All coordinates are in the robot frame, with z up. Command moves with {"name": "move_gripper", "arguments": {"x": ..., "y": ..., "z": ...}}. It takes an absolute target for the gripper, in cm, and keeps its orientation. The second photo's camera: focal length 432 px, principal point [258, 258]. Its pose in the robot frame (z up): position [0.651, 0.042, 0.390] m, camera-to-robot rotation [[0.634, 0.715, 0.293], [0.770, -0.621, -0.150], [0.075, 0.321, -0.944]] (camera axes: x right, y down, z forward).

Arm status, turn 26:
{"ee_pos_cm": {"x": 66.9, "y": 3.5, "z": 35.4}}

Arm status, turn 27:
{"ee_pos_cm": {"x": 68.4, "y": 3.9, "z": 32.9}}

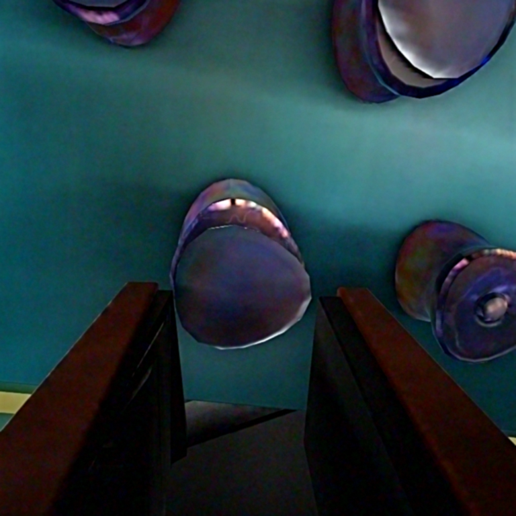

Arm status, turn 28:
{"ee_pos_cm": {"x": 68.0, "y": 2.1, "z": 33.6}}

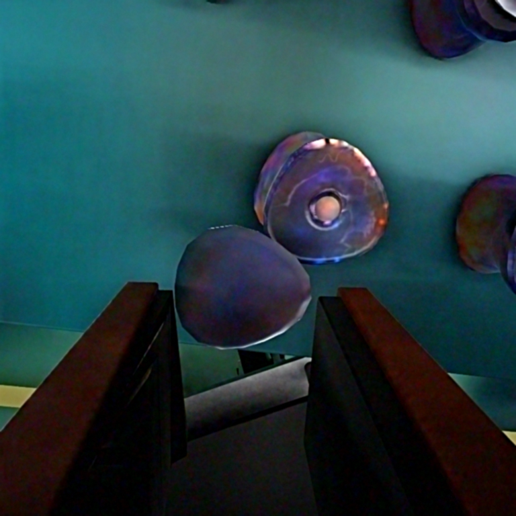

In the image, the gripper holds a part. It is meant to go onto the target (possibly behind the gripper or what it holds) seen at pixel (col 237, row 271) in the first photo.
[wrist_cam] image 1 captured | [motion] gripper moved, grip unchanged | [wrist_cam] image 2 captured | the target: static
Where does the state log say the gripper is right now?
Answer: {"x": 68.0, "y": 2.1, "z": 33.6}
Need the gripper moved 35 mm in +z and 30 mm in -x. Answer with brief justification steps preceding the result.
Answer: Now at {"x": 68.0, "y": 2.1, "z": 33.6}
Move by {"x": -3.0, "y": 0.0, "z": 3.5}
x: 68.0 - 3.0 = 65.0
y: 2.1 + 0.0 = 2.1
z: 33.6 + 3.5 = 37.1
So: {"name": "move_gripper", "arguments": {"x": 65.0, "y": 2.1, "z": 37.1}}
